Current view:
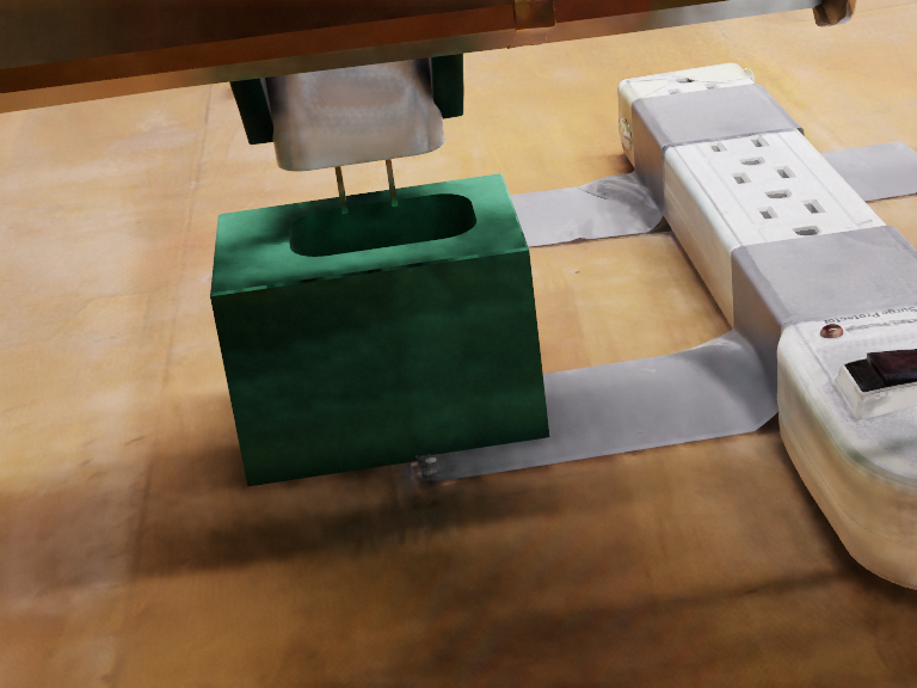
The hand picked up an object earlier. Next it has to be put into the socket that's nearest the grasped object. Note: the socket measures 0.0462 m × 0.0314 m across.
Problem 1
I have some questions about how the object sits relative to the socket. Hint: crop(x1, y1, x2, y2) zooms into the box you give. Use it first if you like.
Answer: crop(180, 0, 600, 420)
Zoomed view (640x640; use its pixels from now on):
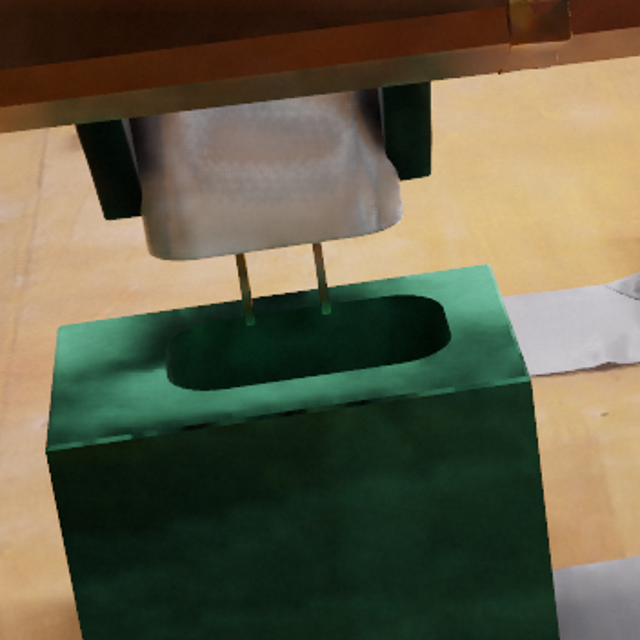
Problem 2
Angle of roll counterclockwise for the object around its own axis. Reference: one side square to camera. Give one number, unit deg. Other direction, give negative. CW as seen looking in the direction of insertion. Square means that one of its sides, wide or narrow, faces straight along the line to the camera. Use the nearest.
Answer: -1
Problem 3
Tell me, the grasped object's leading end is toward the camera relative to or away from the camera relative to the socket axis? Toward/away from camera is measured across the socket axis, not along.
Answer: Away
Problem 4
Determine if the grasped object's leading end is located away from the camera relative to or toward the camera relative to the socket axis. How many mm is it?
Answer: Away, 9.9 mm
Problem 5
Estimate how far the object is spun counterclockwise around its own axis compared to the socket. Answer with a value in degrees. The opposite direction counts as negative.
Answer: 0
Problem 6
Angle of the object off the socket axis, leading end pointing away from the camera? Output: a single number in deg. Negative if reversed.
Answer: -1
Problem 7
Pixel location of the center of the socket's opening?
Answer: (307, 341)
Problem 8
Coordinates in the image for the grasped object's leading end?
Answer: (288, 316)
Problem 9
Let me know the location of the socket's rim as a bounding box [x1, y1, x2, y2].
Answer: [166, 295, 450, 389]
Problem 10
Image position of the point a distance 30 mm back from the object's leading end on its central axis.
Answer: (262, 142)
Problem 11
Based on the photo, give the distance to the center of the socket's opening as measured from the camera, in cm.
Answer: 42.8 cm
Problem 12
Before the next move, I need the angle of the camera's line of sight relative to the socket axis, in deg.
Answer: 69°
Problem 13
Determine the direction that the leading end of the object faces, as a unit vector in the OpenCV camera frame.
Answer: [0.12, 0.90, 0.41]
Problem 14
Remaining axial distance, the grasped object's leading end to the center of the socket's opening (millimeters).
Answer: 1.0 mm
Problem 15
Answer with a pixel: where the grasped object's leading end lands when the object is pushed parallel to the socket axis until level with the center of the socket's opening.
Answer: (289, 322)
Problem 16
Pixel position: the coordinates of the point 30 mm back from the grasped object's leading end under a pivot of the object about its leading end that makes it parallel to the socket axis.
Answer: (262, 143)
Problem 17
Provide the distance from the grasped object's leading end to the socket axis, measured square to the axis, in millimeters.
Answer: 10.2 mm
